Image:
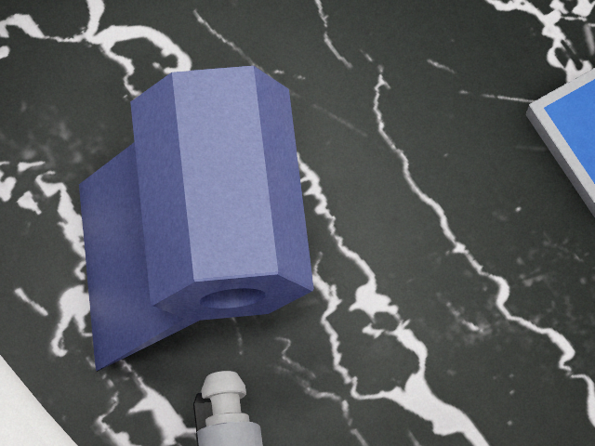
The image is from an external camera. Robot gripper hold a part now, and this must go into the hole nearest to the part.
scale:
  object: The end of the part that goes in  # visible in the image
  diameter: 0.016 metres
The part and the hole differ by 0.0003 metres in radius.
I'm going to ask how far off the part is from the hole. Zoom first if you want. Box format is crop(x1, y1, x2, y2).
crop(110, 216, 340, 446)
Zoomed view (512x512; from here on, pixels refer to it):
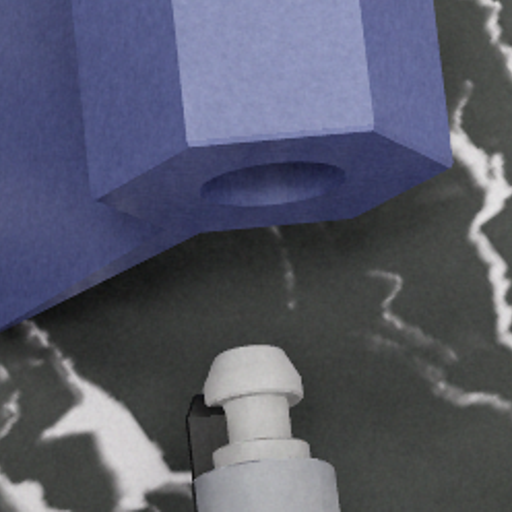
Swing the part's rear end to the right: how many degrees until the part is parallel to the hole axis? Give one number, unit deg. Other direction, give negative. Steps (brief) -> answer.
Leading end at (248, 354)
10 mm back along its center line: (258, 440)
If it were straight, that would be at (258, 441)
The difference has a component of 0.6 px to the right
At about 9.01 px/mm, that's 0.6 / 9.01 = 0.1 mm
Its rear end leans asin(0.1 / 10) = 1° that way, so its leading end points to the left
Answer: -1
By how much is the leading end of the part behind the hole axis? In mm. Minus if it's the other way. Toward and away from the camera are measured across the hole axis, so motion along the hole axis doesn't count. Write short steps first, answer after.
Leading end at (248, 354), hole at (273, 184)
Gap along the axis ≈ 17.9 mm
Pushed straight in, it lands at (231, 201)
Its miss has a component of 12.2 px away from the viewer
Scale that way ≈ 2.45 px/mm
Offset = 12.2 / 2.45 = 5.0 mm
Answer: 5.0
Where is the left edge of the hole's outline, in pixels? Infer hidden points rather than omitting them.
(199, 192)
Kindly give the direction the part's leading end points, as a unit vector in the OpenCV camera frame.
[-0.12, -0.94, 0.32]
